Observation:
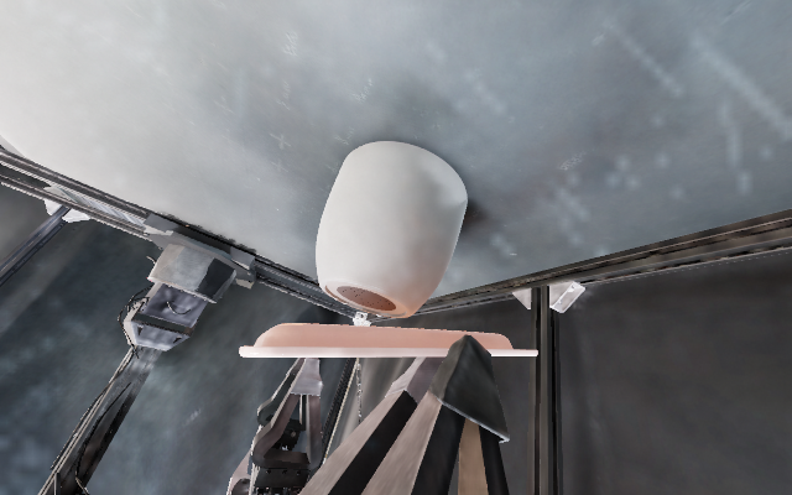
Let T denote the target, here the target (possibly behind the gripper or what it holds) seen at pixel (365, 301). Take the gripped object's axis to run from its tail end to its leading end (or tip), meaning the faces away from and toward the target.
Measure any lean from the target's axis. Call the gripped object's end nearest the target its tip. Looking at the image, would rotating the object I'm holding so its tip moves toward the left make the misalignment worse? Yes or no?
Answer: Yes

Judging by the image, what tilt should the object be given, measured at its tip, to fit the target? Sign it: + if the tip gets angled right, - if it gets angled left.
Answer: 15.6°

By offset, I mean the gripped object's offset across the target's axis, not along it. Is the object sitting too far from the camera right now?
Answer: Yes

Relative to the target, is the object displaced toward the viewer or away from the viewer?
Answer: Away from the viewer

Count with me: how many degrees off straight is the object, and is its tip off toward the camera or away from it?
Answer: 4.0 degrees, toward the camera.

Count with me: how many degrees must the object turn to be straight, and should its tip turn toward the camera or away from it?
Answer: 4.0 degrees, away from the camera.
